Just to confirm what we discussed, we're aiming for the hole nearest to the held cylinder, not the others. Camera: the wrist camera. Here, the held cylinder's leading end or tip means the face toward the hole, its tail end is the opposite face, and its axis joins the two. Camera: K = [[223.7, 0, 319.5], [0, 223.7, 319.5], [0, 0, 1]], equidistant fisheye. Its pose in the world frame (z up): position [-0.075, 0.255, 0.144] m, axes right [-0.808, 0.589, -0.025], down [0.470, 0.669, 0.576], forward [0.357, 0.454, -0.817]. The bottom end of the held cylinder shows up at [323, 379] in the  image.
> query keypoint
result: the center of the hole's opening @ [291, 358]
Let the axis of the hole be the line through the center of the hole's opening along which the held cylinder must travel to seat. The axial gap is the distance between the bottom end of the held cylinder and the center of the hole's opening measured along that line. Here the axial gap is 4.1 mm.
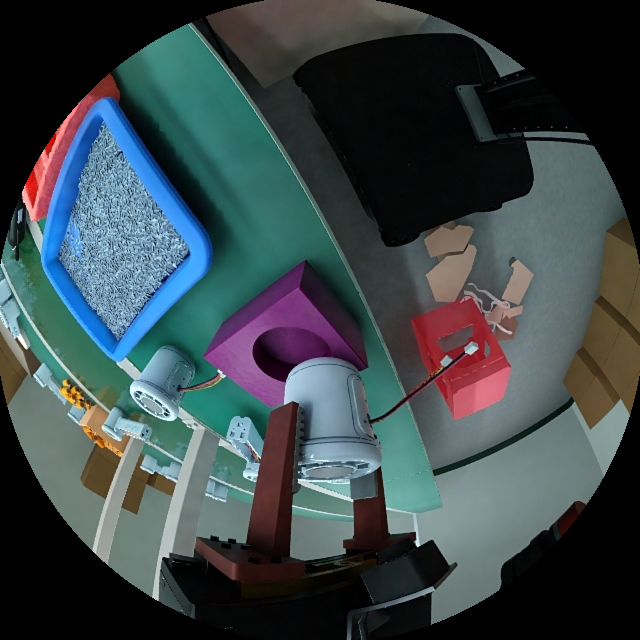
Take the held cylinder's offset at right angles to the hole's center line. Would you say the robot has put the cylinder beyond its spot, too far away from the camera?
Yes
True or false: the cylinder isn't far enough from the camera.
False
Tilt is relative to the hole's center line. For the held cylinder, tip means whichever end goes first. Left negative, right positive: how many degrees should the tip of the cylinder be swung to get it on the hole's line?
4°
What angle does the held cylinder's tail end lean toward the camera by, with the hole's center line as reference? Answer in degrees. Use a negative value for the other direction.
-2
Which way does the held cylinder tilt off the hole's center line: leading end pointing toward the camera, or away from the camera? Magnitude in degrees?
toward, 2°
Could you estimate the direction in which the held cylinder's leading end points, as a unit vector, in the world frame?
[0.03, -0.07, -1.00]
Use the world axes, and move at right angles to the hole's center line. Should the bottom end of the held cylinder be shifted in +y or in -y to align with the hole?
-y
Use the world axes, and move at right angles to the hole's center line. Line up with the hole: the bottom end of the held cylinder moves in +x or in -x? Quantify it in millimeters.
+x, 7.6 mm
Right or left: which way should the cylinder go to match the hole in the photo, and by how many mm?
Left, 22.2 mm
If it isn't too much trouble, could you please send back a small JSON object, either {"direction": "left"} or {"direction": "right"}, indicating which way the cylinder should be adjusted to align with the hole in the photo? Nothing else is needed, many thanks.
{"direction": "left"}
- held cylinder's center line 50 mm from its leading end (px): [328, 449]
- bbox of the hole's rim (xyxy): [252, 326, 332, 383]
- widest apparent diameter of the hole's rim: 80 px
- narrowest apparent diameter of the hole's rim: 56 px
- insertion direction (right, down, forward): [0.03, -0.58, 0.82]
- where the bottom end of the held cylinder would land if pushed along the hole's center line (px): [323, 375]
